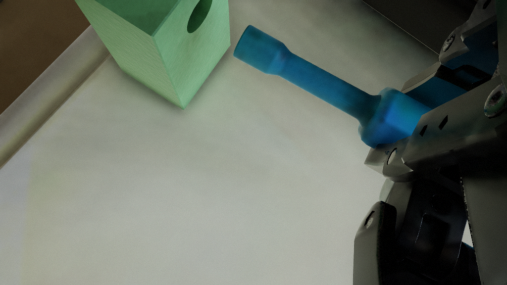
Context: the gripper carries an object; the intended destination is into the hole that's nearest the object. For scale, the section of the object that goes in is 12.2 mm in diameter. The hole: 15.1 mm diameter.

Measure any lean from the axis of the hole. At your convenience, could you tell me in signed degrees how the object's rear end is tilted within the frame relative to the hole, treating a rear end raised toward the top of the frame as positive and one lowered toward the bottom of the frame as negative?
+3°

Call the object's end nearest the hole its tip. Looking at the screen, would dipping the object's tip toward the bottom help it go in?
No

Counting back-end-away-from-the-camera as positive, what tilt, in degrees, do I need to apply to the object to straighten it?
-7 degrees

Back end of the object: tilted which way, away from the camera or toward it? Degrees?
Away from the camera, 7°

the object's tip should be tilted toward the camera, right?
no

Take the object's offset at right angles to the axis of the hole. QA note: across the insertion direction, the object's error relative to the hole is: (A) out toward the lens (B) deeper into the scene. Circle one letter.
B
